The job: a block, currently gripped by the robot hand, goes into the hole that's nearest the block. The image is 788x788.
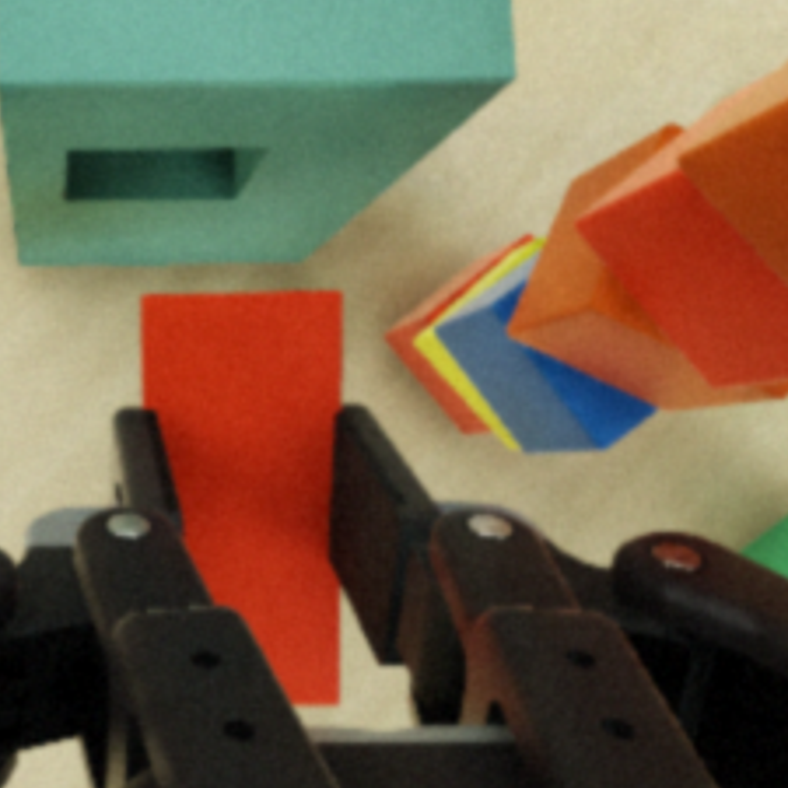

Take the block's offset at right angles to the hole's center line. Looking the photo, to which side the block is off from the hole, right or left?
Right
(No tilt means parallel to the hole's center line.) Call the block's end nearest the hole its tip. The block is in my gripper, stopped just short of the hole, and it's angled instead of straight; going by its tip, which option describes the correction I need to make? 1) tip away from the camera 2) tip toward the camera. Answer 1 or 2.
2
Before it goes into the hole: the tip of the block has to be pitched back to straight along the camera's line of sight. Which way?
Toward the lens
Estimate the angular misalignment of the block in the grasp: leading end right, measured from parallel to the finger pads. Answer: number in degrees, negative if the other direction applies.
0
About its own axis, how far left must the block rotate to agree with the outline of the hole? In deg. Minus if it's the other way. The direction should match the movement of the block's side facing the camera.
-5
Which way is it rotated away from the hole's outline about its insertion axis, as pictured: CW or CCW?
CCW
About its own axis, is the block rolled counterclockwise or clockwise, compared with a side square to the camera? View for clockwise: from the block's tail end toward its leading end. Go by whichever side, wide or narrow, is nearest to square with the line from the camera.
Clockwise
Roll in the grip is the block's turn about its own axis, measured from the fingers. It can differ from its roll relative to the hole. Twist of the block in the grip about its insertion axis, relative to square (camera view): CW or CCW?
CCW
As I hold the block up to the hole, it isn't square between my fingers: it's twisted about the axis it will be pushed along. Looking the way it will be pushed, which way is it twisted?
Counterclockwise
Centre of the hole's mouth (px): [158, 176]
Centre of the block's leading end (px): [233, 324]
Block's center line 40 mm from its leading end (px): [245, 582]
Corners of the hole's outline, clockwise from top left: [67, 150], [270, 147], [235, 199], [63, 201]
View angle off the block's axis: 71°
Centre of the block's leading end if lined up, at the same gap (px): [163, 327]
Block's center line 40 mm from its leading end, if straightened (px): [243, 582]
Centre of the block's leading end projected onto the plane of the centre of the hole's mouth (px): [227, 171]
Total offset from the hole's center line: 11 mm
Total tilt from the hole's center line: 11°
